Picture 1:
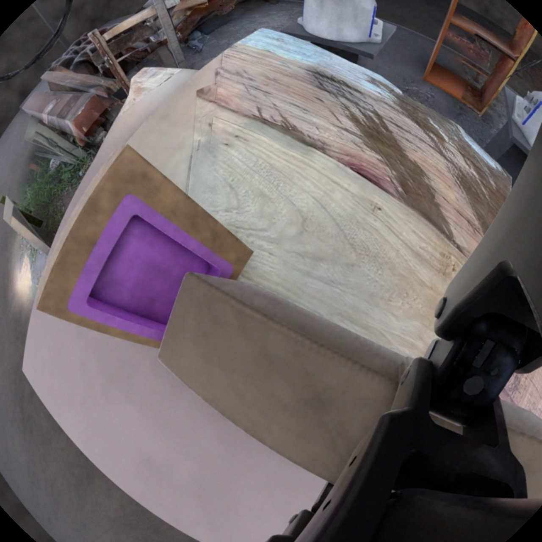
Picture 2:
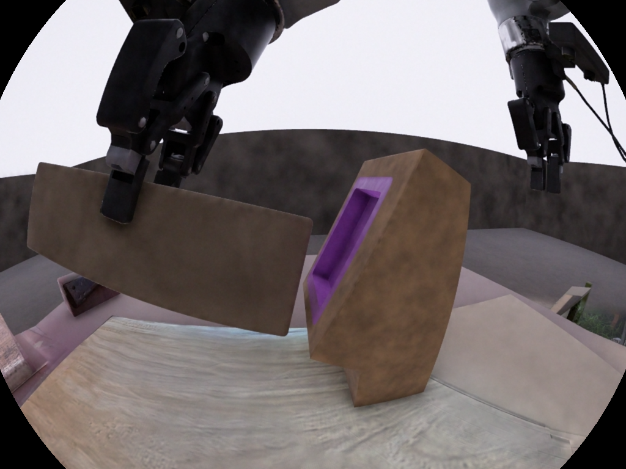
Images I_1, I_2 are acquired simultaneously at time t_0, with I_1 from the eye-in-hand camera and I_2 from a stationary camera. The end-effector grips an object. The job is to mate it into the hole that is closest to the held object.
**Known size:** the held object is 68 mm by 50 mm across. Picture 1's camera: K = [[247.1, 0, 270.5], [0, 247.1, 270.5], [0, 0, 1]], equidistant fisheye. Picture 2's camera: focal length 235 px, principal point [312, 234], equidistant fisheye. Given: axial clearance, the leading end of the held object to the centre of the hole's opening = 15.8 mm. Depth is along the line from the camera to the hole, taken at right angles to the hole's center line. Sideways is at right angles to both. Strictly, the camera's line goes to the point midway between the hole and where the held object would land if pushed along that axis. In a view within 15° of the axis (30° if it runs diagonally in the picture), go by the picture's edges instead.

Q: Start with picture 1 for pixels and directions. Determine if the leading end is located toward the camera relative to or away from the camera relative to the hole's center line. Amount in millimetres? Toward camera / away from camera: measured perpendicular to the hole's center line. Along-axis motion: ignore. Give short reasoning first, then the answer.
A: Picture 1: leading end at [210, 316], hole at [160, 285]
Picture 2: leading end at [295, 272], hole at [340, 240]
Let g be the gap along the axis, d the offset away from picture 1's camera, and s the offset downward in picture 1
s ≈ -6.7 mm
In picture 1 it looks 33.3 mm out along the axis: 0.55 g + 0.83 d + 0.04 s = 33.3
In picture 2 it looks 16.8 mm out along the axis: 0.96 g + 0.11 d + 0.26 s = 16.8
Solving: g = 15.9 mm, d = 29.9 mm
Answer: away, 29.9 mm

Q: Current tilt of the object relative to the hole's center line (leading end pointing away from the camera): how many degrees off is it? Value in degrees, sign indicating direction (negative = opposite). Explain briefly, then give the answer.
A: If it were straight, the object would be seen about 47° from end-on
It's seen about 57° from end-on
Its back end leans 57 - 47 = 10° away from the camera, so its leading end points toward the camera
Answer: -10

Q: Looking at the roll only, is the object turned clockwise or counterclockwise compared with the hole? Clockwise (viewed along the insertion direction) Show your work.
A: Across its leading end, its midline runs from [196, 351] to [225, 278]
Matched to the hole, that would run from [191, 351] to [230, 279]
So it's rolled about 12° counterclockwise
Answer: counterclockwise

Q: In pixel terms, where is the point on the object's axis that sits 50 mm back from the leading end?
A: [281, 360]

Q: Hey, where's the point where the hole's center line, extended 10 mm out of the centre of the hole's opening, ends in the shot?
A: [167, 293]

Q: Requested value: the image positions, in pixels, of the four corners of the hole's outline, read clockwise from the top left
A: [134, 211], [222, 270], [182, 338], [84, 304]

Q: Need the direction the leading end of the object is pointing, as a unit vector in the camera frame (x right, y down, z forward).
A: [-0.82, -0.37, 0.43]

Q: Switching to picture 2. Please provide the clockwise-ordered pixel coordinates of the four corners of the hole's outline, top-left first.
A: [355, 187], [382, 192], [319, 309], [312, 272]

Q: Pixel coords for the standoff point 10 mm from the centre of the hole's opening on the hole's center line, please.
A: [325, 234]

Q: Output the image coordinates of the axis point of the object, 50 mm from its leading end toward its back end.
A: [217, 255]

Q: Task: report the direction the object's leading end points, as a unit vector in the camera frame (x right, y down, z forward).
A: [0.96, 0.22, 0.18]

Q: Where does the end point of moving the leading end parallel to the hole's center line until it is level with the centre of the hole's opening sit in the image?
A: [318, 282]

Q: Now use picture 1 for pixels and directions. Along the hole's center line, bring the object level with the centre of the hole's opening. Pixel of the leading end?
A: [196, 304]

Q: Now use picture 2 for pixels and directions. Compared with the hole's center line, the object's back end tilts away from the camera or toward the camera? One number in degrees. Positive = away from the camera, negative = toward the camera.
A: 0
